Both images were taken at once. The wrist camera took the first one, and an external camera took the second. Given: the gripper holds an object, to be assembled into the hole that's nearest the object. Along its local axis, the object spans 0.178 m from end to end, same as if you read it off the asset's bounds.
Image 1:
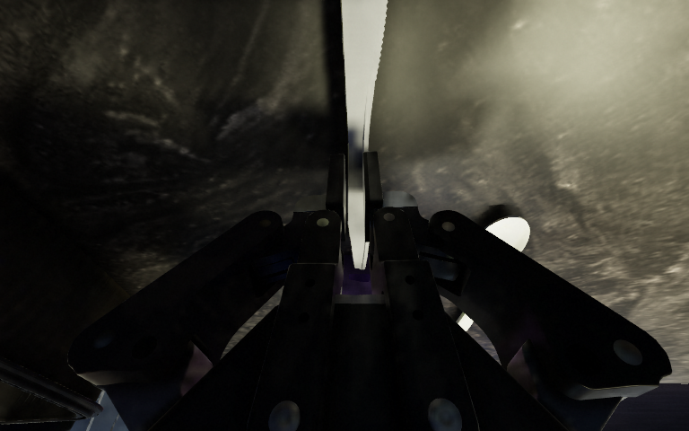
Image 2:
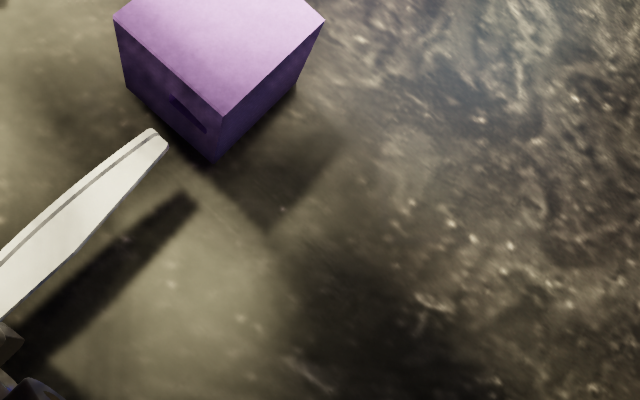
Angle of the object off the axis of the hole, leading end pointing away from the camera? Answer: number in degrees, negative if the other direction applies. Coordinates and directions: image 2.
-4
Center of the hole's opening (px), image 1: [359, 277]
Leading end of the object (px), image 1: [359, 267]
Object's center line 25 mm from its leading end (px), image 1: [359, 237]
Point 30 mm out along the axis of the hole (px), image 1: [358, 245]
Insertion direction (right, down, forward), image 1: [0.05, 0.77, 0.64]
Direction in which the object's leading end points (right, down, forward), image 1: [0.03, 0.81, 0.59]
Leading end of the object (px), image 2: [160, 136]
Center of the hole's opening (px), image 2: [187, 114]
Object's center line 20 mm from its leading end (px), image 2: [101, 191]
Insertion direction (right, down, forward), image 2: [0.61, -0.70, 0.36]
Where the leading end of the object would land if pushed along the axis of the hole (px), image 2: [186, 113]
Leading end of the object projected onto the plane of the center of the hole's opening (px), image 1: [359, 277]
